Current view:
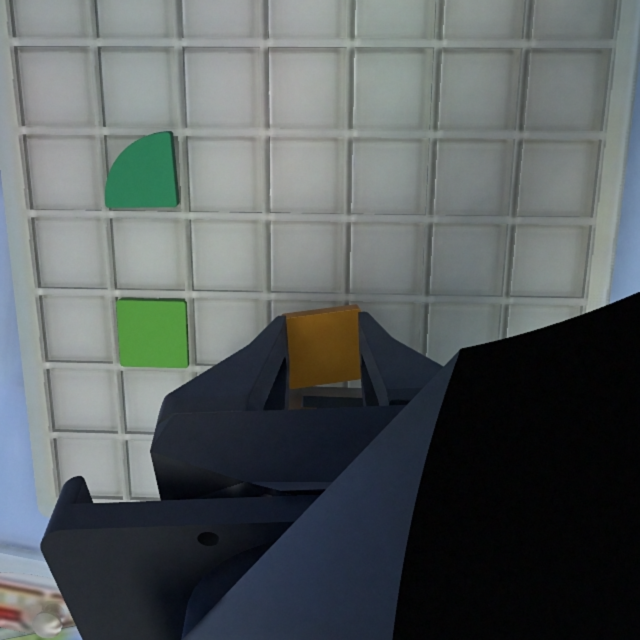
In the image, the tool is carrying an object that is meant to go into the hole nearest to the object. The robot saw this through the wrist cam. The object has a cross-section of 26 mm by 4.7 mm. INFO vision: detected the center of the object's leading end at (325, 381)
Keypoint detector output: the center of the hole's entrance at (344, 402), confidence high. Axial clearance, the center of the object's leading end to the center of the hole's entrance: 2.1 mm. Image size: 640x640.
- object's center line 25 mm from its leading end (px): (321, 314)
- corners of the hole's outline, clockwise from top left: (302, 395), (386, 398), (387, 410), (300, 407)
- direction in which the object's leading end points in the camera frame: [0.07, 0.91, 0.41]
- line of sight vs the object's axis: 61°
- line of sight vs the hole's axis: 55°
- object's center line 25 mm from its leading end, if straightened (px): (326, 315)
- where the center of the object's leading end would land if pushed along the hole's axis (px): (325, 386)

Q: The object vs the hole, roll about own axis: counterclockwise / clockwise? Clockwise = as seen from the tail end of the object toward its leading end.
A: counterclockwise

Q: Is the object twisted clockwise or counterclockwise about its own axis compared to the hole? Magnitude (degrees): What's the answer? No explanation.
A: counterclockwise, 14°

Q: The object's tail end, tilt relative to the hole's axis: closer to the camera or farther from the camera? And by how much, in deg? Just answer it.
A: farther, 3°

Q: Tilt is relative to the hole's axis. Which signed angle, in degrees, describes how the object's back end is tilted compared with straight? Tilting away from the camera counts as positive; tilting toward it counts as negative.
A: +3°

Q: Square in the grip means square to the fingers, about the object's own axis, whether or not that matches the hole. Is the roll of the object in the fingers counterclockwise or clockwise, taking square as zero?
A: counterclockwise

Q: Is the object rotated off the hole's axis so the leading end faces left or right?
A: right

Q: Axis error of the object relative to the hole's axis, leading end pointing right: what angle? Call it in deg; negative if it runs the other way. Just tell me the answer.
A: +4

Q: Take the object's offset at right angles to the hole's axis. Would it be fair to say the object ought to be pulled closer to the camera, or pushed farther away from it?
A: pulled

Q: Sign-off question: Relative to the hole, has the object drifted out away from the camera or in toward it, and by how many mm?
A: Out away from the camera, 10 mm
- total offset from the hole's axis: 1.1 cm
